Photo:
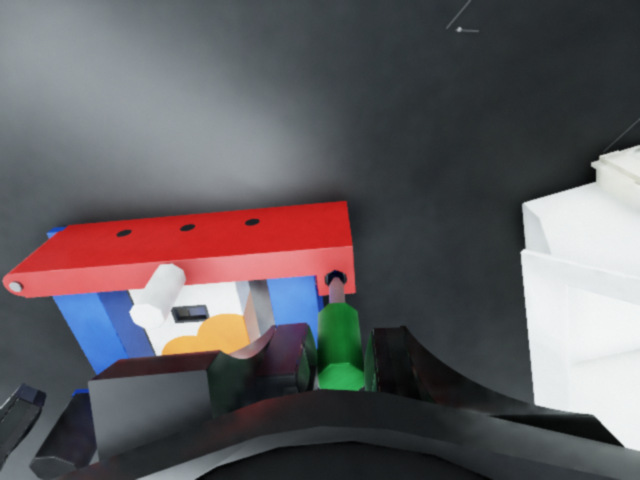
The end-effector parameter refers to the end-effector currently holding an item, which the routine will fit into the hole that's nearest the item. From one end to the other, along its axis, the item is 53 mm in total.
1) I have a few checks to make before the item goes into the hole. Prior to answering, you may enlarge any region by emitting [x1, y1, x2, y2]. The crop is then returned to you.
[310, 240, 410, 340]
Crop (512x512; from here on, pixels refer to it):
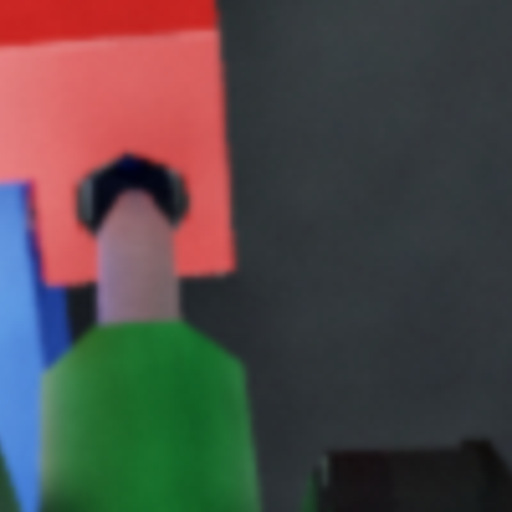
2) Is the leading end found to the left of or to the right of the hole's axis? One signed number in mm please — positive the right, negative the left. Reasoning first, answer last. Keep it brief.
Leading end at [134, 203], hole at [131, 205]
Gap along the axis ≈ 2.0 mm
Pushed straight in, it lands at [133, 188]
Its miss has a component of 2.6 px to the right
Scale that way ≈ 12.19 px/mm
Offset = 2.6 / 12.19 = 0.2 mm
Answer: +0.2
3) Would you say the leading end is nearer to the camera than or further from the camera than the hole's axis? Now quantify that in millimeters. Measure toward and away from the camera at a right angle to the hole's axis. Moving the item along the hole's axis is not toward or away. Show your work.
Leading end at [134, 203], hole at [131, 205]
Gap along the axis ≈ 2.0 mm
Pushed straight in, it lands at [133, 188]
Its miss has a component of 16.3 px nearer to the camera
Scale that way ≈ 9.84 px/mm
Offset = 16.3 / 9.84 = 1.7 mm
Answer: 1.7 mm nearer
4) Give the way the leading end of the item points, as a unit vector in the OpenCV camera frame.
[0.01, -0.47, 0.88]
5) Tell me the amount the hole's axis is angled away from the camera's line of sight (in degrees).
37
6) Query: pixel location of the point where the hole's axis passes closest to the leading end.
[132, 220]
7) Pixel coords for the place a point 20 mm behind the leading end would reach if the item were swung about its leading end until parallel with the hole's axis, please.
[143, 369]
